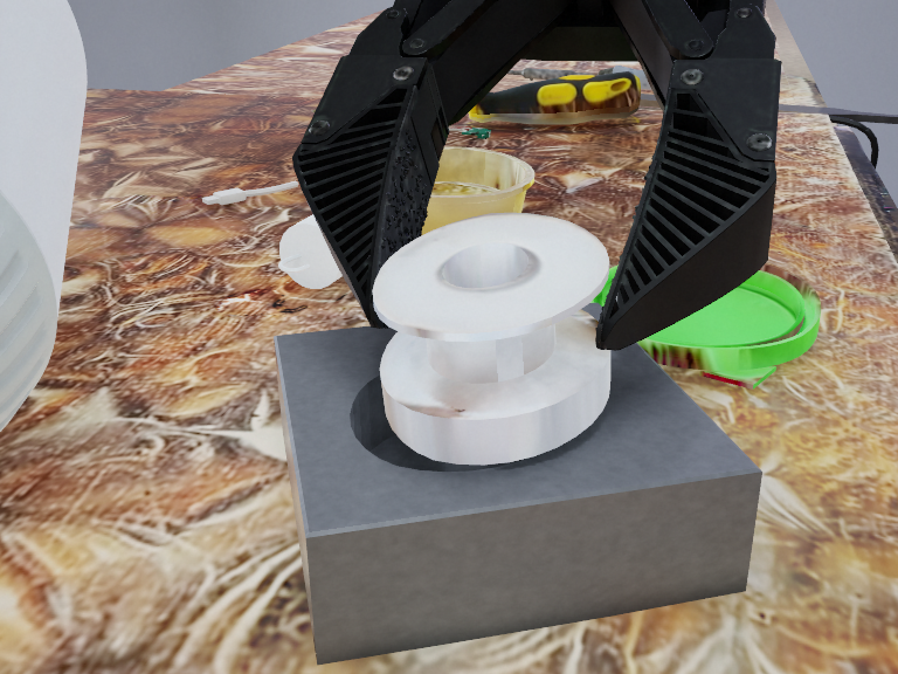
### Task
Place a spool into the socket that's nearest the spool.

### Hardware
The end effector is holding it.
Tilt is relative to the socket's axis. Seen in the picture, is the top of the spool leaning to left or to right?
left
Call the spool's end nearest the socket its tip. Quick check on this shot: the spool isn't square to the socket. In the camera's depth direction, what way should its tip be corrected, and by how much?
Toward the camera, 8°
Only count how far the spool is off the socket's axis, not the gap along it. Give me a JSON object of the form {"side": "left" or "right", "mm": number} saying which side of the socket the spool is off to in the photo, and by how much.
{"side": "right", "mm": 7.5}
